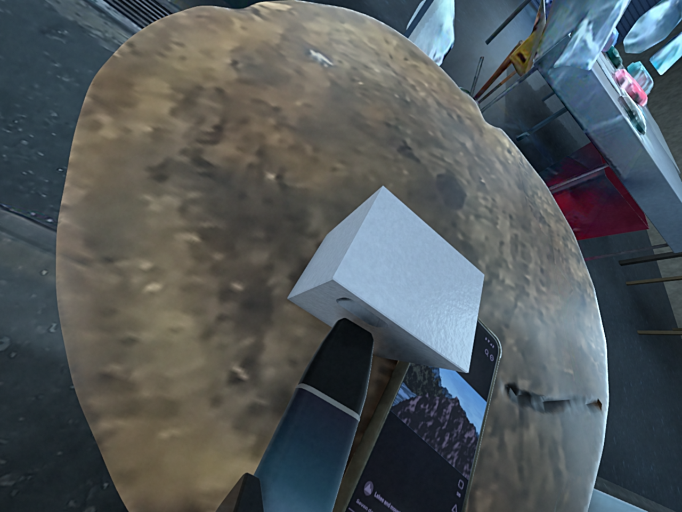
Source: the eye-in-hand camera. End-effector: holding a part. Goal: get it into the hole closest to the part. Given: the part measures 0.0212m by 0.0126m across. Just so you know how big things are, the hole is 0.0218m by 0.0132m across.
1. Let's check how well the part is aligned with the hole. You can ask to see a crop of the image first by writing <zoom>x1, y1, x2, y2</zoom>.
<zoom>160, 210, 430, 480</zoom>
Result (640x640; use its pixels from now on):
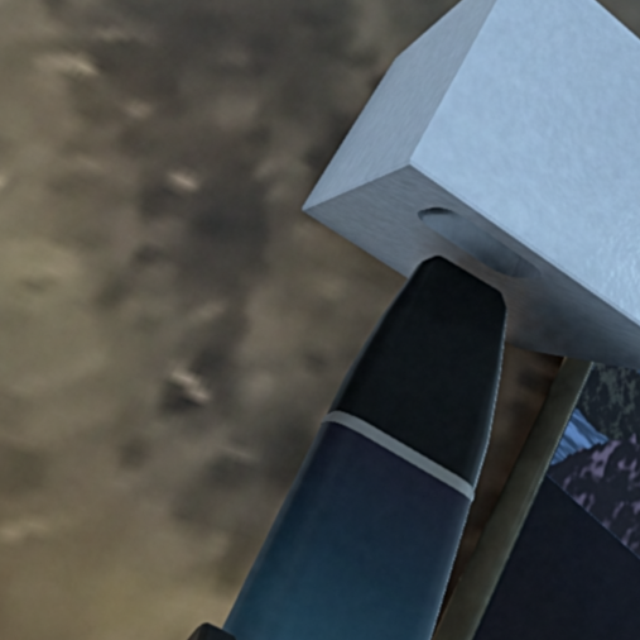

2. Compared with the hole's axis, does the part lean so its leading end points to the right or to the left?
Left

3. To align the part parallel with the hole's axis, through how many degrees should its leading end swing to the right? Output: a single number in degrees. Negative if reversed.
2

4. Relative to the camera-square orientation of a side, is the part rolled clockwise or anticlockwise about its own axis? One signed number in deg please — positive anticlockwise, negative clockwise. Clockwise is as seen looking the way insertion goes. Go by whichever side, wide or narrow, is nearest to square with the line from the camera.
-16

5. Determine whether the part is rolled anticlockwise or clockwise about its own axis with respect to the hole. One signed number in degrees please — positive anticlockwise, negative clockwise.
12

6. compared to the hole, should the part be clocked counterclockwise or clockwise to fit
clockwise

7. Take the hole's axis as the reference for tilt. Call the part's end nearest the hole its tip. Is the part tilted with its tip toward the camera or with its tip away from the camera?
It's tilted 11° with its tip away from the camera.

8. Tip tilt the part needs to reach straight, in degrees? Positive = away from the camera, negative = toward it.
-11°

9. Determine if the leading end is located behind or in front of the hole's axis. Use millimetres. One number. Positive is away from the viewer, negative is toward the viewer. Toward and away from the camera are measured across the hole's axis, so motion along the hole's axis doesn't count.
2

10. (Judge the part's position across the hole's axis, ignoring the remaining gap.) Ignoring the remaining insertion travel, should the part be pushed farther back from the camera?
No.
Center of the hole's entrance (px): (477, 244)
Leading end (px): (465, 277)
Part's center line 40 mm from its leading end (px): (350, 573)
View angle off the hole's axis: 72 deg
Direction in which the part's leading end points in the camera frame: [0.38, -0.67, 0.63]
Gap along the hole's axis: 5 mm
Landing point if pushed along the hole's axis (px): (478, 249)
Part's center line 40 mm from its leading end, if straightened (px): (343, 560)
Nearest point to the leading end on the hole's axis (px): (465, 273)
